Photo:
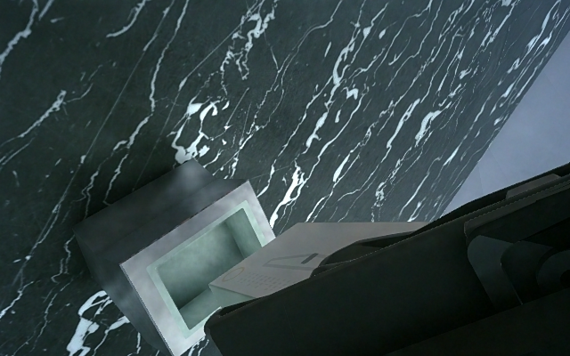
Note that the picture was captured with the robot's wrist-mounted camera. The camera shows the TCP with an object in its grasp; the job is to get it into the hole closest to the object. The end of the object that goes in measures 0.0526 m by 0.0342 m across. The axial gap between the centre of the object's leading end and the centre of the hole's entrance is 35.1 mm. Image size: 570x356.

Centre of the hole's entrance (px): [217, 267]

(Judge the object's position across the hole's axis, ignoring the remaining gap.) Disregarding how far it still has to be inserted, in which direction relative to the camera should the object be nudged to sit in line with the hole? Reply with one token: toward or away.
toward

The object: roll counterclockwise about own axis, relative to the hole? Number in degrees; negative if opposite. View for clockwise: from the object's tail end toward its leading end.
0
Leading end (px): [272, 283]

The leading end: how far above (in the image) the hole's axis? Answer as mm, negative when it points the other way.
-1
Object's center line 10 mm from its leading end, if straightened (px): [284, 286]
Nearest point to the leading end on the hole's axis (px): [254, 277]
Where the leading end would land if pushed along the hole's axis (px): [233, 272]
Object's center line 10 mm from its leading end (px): [281, 285]

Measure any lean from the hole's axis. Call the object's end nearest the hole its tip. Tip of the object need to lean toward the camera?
Yes

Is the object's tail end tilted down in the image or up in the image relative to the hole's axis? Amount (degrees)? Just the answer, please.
Up, 1°
